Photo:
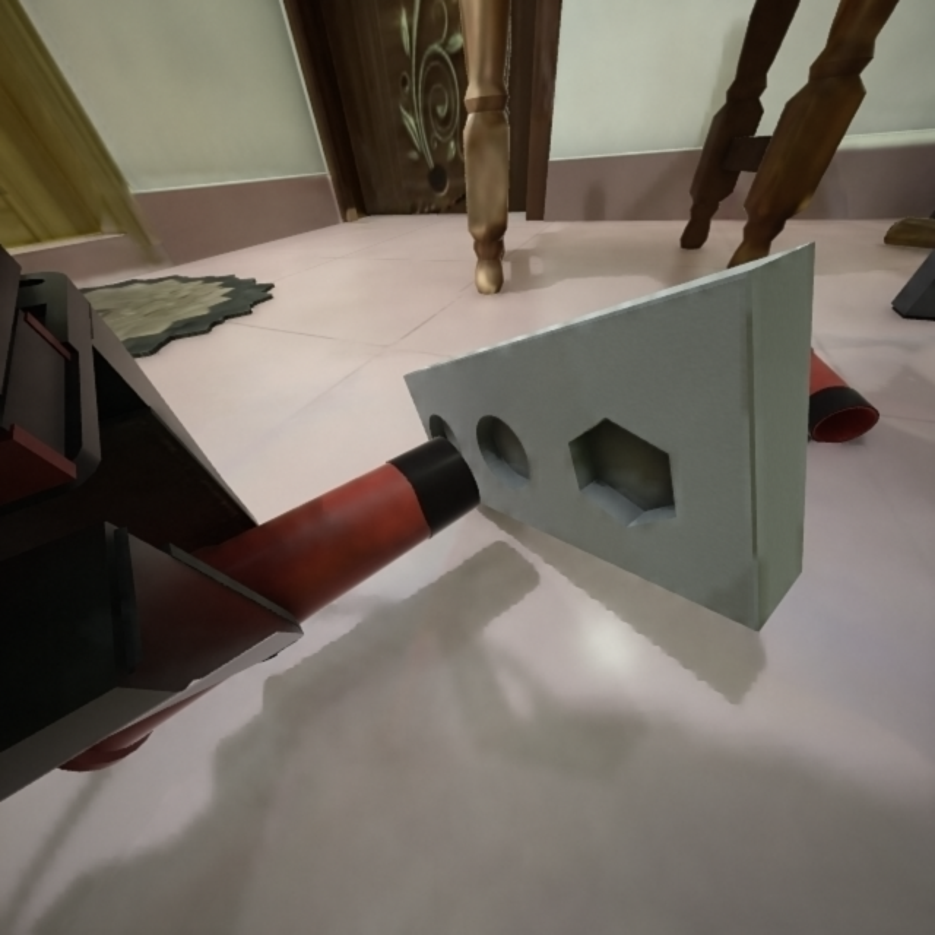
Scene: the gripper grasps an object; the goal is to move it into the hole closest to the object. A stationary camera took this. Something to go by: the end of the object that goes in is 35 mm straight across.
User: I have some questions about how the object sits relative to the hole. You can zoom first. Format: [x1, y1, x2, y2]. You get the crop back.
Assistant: [210, 250, 580, 620]
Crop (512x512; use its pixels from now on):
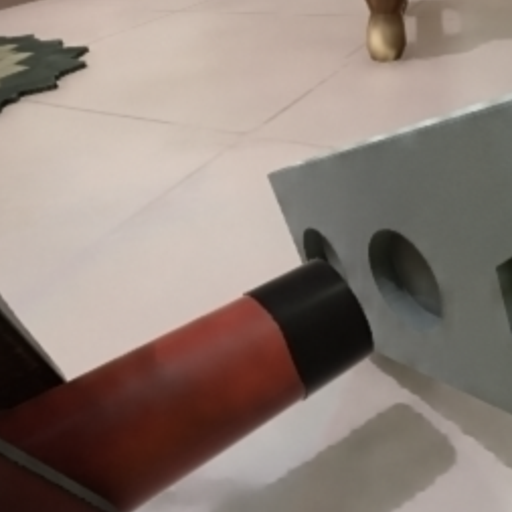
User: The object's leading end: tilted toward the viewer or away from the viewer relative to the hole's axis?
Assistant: toward
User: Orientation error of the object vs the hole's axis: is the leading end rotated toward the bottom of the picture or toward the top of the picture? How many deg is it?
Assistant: up, 1 deg
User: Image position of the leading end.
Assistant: (340, 308)
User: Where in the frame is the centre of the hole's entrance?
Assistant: (402, 282)
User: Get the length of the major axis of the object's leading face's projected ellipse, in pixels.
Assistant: 113 px
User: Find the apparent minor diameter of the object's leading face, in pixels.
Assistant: 36 px
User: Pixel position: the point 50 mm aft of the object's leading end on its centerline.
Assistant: (188, 395)
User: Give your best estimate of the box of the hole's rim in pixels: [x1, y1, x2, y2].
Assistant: [368, 228, 442, 332]
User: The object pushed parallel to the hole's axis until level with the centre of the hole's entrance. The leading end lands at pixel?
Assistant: (397, 277)
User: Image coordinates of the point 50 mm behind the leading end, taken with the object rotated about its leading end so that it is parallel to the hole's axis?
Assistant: (186, 392)
